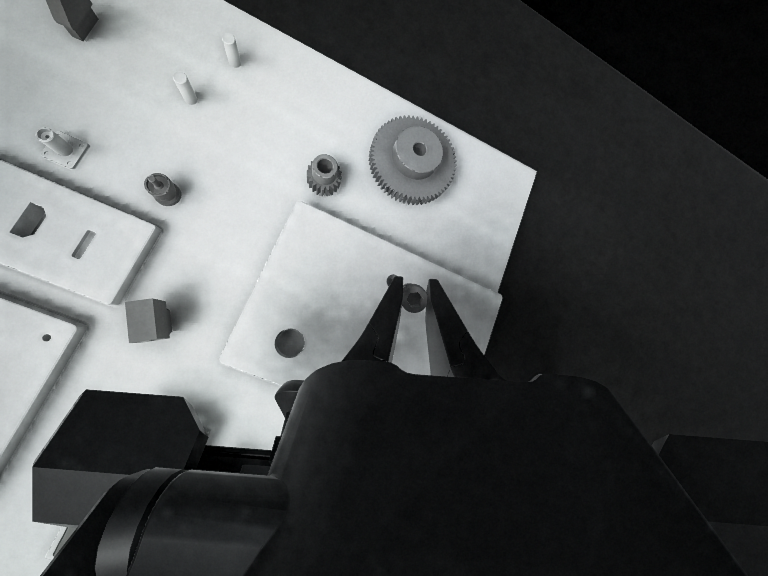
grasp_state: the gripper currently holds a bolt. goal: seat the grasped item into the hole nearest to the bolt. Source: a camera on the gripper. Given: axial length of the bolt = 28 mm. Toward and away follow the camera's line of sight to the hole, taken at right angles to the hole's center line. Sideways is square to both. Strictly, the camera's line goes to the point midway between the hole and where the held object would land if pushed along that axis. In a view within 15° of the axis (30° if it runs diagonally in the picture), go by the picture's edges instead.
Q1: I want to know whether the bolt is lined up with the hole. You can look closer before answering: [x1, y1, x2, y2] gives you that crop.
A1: [350, 240, 450, 340]
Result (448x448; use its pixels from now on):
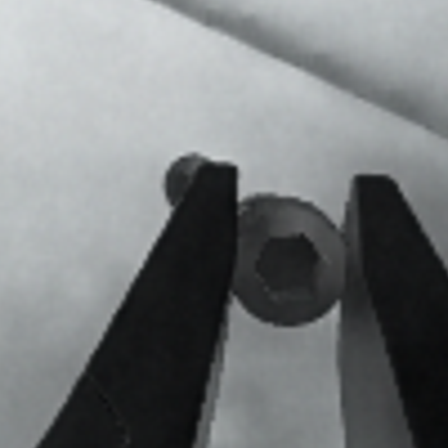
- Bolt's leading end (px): (263, 224)
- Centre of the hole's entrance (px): (195, 185)
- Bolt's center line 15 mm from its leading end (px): (276, 245)
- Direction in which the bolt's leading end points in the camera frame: [-0.02, -0.15, 0.99]
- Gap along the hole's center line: 30.4 mm
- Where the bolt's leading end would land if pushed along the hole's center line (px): (200, 251)
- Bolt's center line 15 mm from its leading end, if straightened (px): (302, 207)

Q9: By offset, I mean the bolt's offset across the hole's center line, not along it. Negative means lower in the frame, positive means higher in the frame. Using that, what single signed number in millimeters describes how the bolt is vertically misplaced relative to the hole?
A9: -8.6 mm

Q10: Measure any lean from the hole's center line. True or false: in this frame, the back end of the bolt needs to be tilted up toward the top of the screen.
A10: True

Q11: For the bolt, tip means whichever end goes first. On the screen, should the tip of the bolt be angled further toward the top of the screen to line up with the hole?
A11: No

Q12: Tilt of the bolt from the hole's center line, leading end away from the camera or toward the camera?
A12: Away

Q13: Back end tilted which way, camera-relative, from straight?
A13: Toward the camera.
